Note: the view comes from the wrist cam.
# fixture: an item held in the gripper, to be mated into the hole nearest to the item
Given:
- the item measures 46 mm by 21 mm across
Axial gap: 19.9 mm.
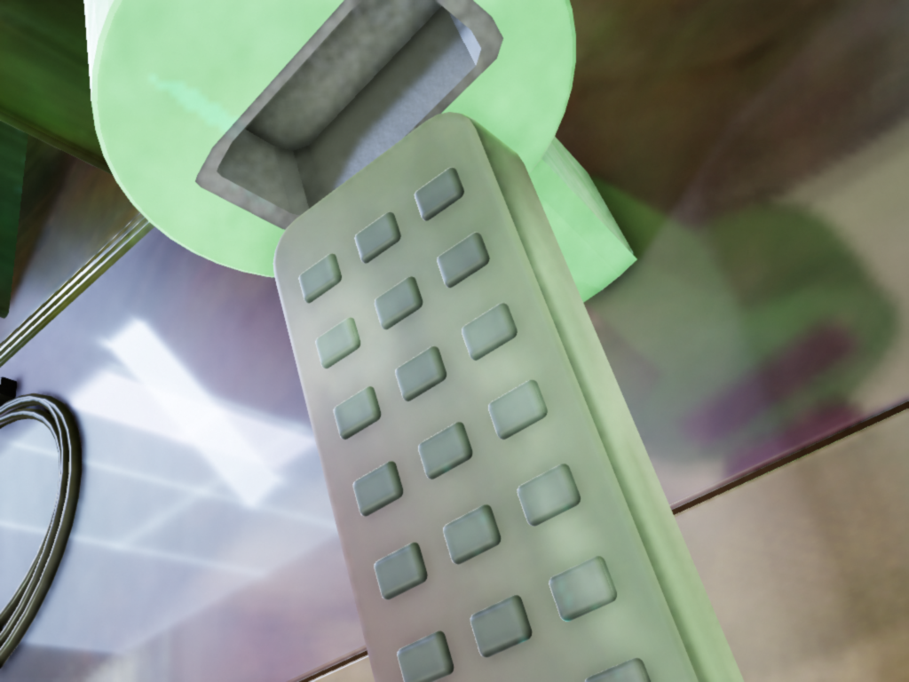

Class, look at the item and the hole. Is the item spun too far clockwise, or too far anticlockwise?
clockwise
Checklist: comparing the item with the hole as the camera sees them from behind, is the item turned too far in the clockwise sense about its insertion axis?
Yes
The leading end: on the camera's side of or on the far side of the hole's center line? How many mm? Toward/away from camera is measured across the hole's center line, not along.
4.1 mm to the far side
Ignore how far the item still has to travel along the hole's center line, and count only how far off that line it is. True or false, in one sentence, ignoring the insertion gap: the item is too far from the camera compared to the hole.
True, it is too far from the camera.
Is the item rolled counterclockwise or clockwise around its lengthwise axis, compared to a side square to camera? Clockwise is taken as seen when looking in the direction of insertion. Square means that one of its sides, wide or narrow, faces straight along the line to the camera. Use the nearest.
Counterclockwise
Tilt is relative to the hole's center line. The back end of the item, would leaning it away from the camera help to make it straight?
No
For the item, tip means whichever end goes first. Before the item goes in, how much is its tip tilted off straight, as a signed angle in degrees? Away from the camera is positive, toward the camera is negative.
-10°
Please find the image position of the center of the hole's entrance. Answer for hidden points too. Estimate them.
x=349, y=109
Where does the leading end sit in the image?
x=389, y=189
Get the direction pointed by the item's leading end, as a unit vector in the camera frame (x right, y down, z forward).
[-0.29, -0.84, 0.46]
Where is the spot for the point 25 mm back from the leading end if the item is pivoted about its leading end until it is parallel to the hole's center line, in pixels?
x=425, y=288
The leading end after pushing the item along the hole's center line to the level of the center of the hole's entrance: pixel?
x=365, y=122
